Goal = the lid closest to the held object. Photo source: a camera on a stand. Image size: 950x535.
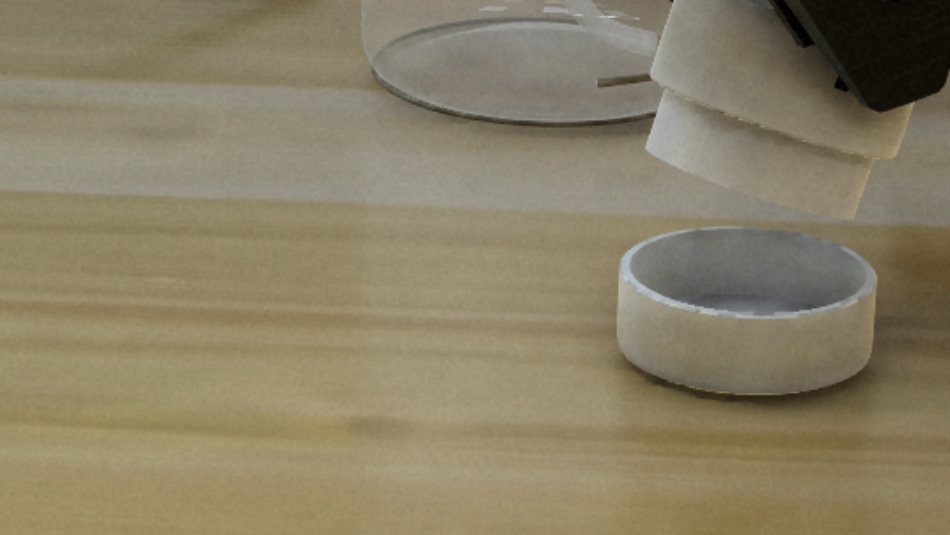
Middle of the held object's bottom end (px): (749, 181)
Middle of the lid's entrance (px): (747, 269)
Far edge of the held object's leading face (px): (744, 167)
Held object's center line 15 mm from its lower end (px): (786, 73)
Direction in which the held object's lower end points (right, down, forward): [-0.31, 0.94, 0.14]
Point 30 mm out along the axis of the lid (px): (759, 50)
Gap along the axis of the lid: 10.1 mm
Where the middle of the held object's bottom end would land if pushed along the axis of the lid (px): (745, 254)
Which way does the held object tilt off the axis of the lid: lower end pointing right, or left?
Left
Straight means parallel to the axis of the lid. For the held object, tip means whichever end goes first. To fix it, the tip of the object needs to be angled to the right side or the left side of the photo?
It needs to be angled to the right side.
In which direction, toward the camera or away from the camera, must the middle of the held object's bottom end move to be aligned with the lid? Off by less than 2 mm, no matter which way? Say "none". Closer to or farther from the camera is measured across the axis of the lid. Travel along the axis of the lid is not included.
Toward
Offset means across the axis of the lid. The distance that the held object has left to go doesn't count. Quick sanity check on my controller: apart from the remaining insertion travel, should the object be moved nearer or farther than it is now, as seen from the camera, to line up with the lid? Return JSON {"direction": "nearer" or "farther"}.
{"direction": "nearer"}
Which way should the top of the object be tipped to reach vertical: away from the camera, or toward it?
toward
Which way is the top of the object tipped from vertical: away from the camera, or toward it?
away
